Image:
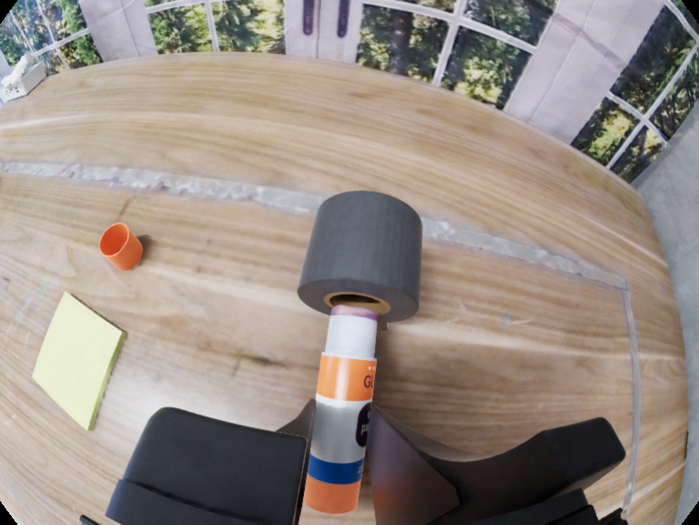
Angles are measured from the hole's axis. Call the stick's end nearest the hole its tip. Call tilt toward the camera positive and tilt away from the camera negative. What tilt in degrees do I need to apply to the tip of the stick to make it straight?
-8°
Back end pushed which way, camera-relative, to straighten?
Toward the camera.
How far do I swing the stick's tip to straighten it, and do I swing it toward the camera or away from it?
8°, away from the camera
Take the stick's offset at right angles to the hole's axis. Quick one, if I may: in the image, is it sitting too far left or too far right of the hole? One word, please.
left
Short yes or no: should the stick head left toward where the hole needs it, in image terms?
No
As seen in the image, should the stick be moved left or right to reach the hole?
Right
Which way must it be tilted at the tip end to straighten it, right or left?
right
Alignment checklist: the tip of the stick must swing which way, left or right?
right
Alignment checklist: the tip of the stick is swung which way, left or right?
left
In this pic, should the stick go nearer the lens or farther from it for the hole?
Nearer
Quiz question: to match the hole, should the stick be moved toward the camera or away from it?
Toward it
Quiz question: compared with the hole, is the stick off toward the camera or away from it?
Away from it
